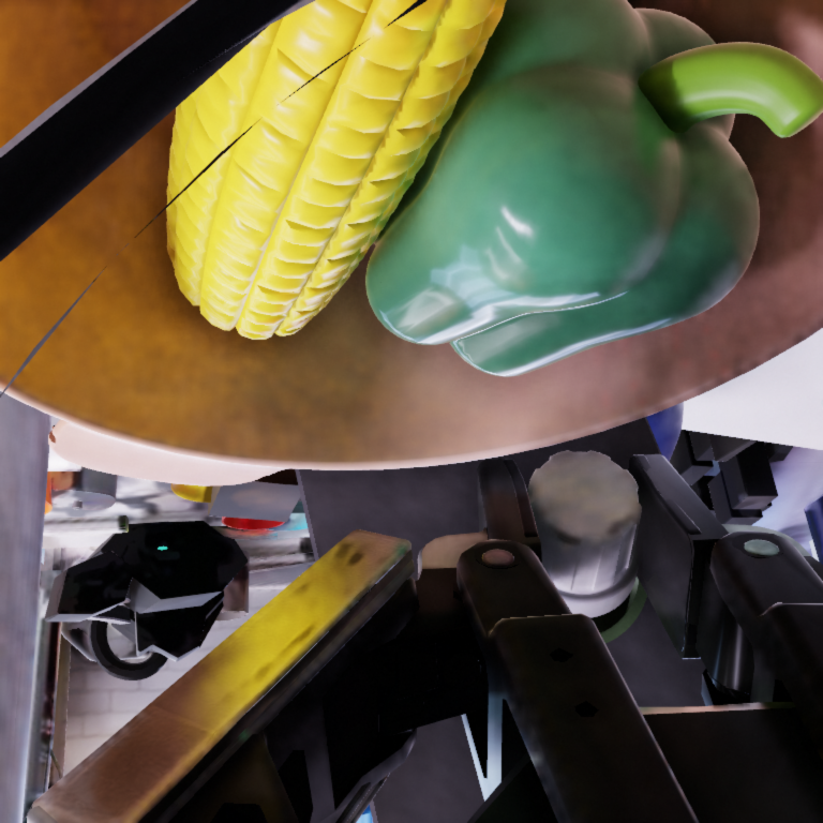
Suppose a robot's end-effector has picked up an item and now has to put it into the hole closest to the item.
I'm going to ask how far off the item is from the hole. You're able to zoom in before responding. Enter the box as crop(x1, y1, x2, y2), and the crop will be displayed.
crop(450, 450, 720, 720)
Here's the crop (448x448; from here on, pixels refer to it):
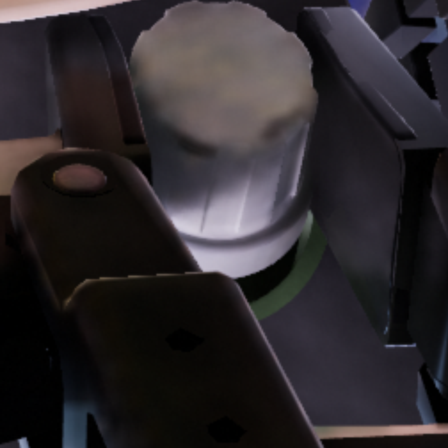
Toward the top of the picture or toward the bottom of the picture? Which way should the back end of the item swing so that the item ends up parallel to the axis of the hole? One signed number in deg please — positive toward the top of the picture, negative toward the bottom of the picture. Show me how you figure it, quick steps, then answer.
Leading end at (202, 182)
20 mm back along its center line: (220, 94)
If it were straight, that would be at (212, 141)
The difference has a component of 47.8 px toward the top of the picture
At about 9.11 px/mm, that's 47.8 / 9.11 = 5.2 mm
Its back end leans asin(5.2 / 20) = 15° that way, so its leading end points toward the bottom of the picture
So: -15
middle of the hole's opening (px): (198, 194)
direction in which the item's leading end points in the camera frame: [0.05, 0.61, 0.79]
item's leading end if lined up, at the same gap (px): (201, 183)
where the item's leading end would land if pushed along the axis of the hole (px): (199, 194)
